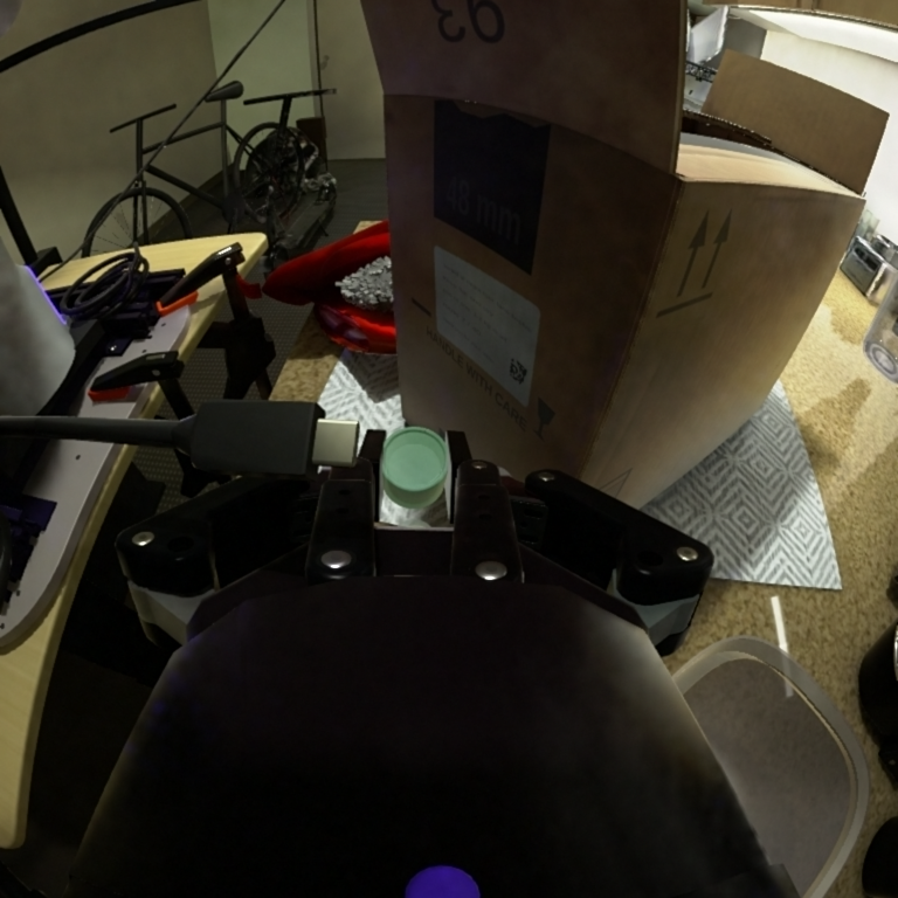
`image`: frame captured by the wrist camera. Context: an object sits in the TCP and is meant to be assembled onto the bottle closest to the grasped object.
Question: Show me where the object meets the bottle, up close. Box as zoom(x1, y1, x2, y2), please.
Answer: zoom(330, 450, 530, 650)
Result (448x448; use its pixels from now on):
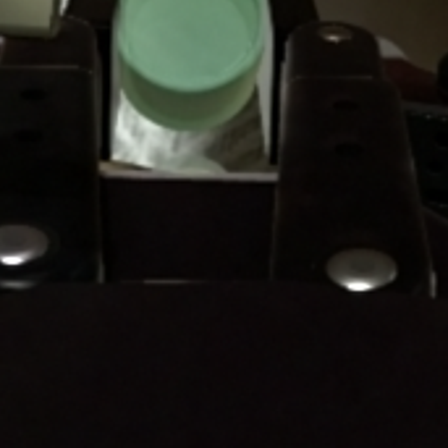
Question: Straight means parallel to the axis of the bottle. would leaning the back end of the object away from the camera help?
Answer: yes
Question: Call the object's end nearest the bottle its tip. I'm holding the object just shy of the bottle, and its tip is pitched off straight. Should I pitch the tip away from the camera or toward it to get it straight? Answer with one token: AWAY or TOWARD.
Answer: TOWARD
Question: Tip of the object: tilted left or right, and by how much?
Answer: Left by 2°
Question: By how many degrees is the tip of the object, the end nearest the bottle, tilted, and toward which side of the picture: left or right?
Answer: 2° to the left
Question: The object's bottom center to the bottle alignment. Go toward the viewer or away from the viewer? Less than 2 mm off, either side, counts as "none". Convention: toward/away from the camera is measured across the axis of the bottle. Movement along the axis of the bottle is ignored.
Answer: toward
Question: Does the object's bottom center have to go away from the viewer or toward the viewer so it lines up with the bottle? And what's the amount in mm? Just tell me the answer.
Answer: toward, 8.3 mm
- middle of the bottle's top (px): (187, 196)
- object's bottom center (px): (187, 65)
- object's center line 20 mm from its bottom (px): (190, 18)
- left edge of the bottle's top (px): (139, 200)
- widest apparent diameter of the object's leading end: 141 px
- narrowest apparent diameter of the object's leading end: 130 px
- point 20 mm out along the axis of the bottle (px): (184, 149)
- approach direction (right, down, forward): [-0.03, 0.60, 0.80]
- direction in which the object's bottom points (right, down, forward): [-0.10, 0.43, 0.90]
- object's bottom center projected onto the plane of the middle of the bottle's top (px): (193, 159)
